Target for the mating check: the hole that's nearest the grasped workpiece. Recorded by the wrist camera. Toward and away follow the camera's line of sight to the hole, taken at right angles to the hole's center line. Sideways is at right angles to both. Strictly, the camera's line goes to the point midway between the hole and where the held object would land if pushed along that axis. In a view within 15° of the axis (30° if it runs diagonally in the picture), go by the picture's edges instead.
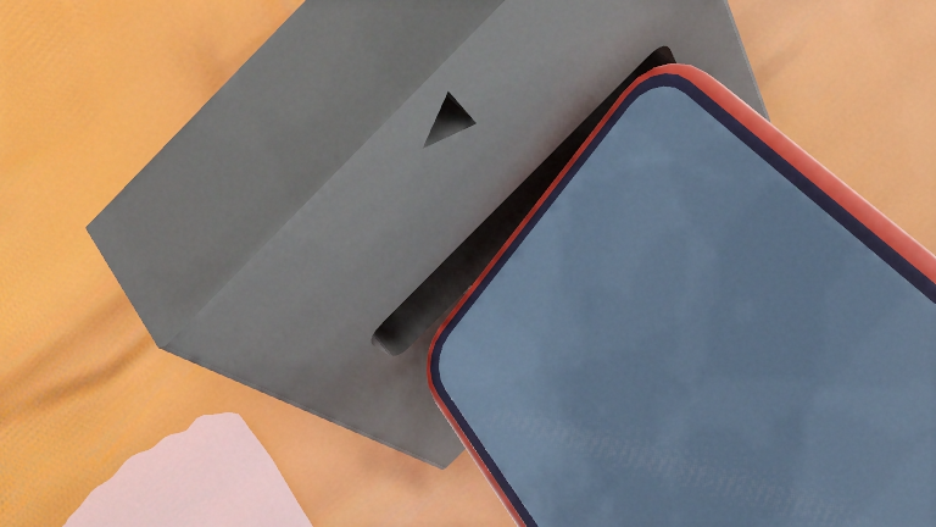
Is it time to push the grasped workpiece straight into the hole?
Not yet. Tilt the grasped workpiece's tail end 4° toward the top of the picture and 4° away from the viewer, pivoting on its leading end. Roll it 16° clockwise, as seen from its tail end. Move the grasped workpiece 2 mm away from the viewer. Then slide it straight in.
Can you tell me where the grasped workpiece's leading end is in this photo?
(540, 217)
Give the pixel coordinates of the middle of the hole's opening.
(525, 205)
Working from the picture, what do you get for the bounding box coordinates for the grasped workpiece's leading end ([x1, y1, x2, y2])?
[421, 63, 668, 349]
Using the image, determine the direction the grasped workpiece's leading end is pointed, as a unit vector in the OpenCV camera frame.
[-0.49, -0.63, 0.61]
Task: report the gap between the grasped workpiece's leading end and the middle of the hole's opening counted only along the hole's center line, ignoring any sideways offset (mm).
6 mm
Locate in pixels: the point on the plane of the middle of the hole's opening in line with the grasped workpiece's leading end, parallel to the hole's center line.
(522, 200)
